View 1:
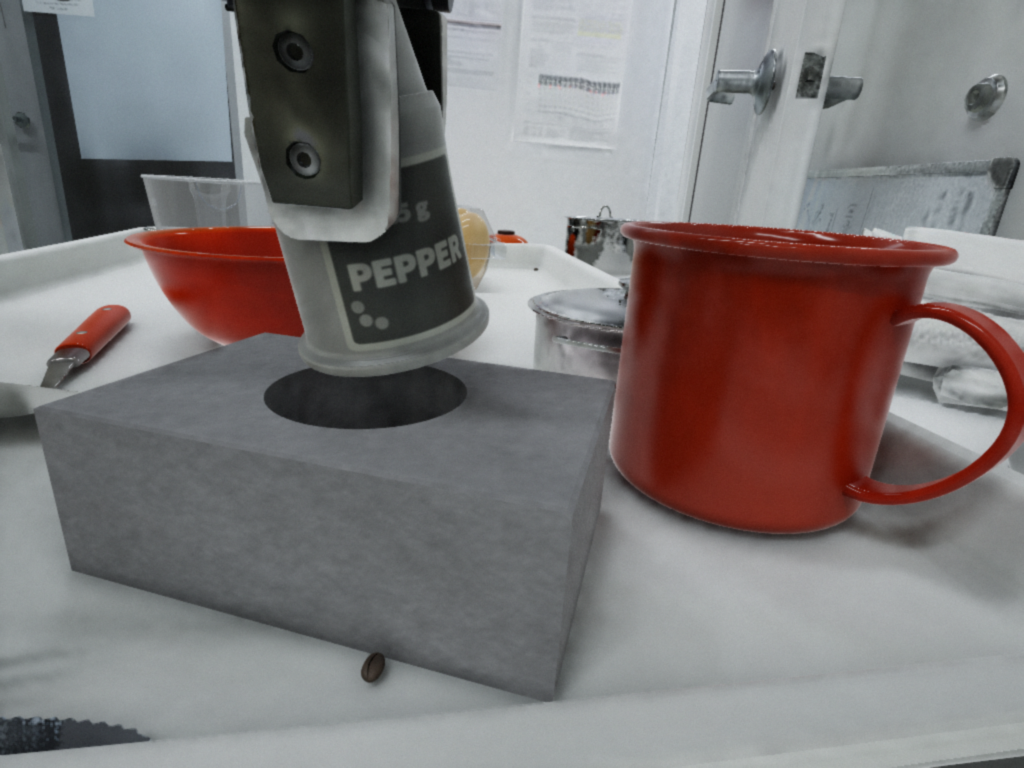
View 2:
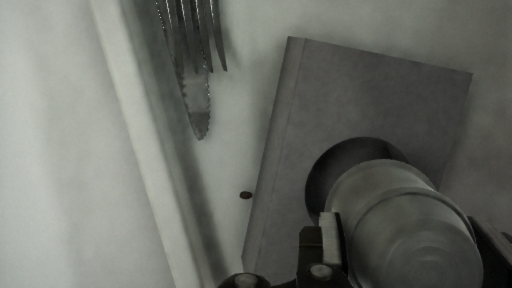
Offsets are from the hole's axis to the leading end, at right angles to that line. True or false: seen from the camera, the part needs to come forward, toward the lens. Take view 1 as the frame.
True
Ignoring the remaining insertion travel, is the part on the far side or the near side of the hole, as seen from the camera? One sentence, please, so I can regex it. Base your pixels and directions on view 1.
It is on the far side.
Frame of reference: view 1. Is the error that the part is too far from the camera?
Yes
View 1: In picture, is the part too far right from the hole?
Yes
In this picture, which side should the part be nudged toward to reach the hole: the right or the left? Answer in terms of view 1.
It should be nudged toward the left.
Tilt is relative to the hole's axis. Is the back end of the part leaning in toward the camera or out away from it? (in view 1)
toward
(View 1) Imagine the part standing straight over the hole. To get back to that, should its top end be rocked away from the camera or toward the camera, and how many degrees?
Away from the camera, 7.9 degrees.
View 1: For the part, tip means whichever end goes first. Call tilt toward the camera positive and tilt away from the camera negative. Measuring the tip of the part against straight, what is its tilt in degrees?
-7.9°
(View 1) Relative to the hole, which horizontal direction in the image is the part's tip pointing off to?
Right
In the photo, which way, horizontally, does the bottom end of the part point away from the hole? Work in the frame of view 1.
Right
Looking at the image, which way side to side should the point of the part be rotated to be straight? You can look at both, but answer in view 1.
Left
